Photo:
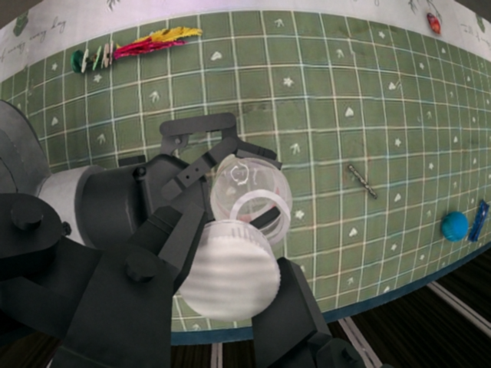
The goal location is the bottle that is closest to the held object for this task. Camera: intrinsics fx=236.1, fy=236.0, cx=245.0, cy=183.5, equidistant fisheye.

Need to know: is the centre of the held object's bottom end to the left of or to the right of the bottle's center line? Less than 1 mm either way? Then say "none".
left

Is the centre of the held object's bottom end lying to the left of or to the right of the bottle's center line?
left
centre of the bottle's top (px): [260, 220]
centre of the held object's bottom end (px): [228, 260]
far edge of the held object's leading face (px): [238, 294]
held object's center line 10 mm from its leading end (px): [228, 275]
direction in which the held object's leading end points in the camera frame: [-0.08, -0.16, 0.98]
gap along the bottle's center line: 43.6 mm
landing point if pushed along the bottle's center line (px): [226, 222]
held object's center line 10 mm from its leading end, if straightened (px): [228, 275]
